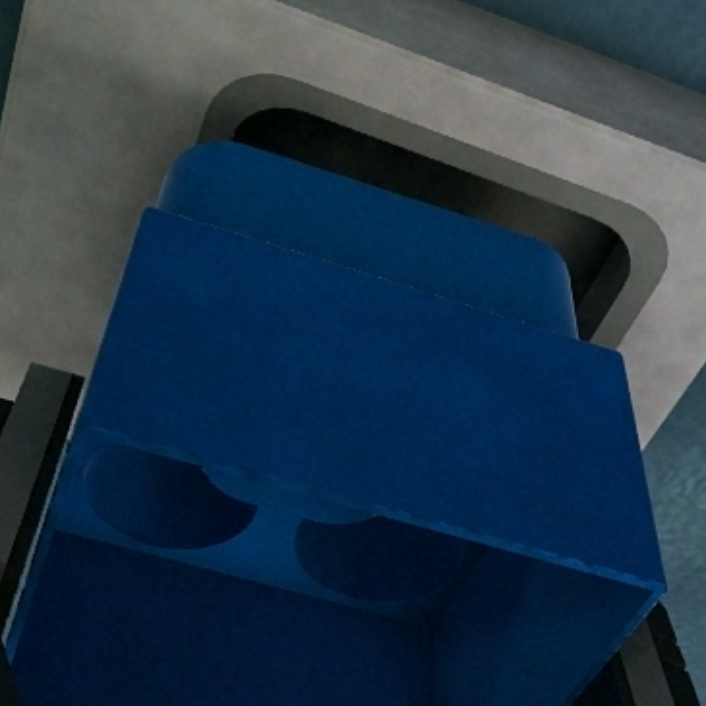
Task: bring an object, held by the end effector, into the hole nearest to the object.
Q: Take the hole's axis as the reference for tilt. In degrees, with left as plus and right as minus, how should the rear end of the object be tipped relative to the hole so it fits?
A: +5°

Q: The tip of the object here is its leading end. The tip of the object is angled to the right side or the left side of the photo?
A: It is angled to the left side.

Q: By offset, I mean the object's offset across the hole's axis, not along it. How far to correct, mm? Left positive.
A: -7.8 mm

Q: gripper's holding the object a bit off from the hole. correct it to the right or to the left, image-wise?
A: to the right

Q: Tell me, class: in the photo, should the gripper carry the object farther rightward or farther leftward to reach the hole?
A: It should carry it farther rightward.
